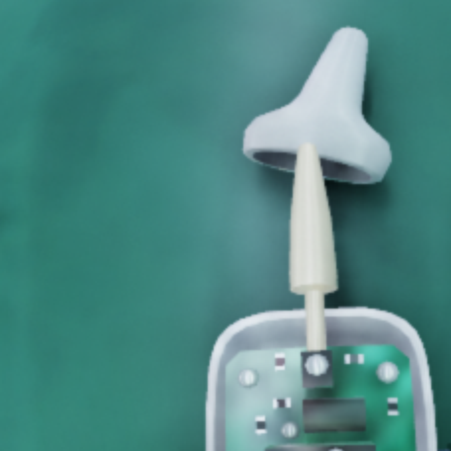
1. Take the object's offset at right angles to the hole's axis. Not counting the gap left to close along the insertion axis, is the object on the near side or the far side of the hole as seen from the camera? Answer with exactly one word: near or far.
near
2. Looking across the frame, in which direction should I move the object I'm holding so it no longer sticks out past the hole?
To the right.
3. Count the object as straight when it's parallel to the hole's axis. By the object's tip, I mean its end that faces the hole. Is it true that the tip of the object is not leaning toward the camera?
Yes
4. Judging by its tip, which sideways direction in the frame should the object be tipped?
Right
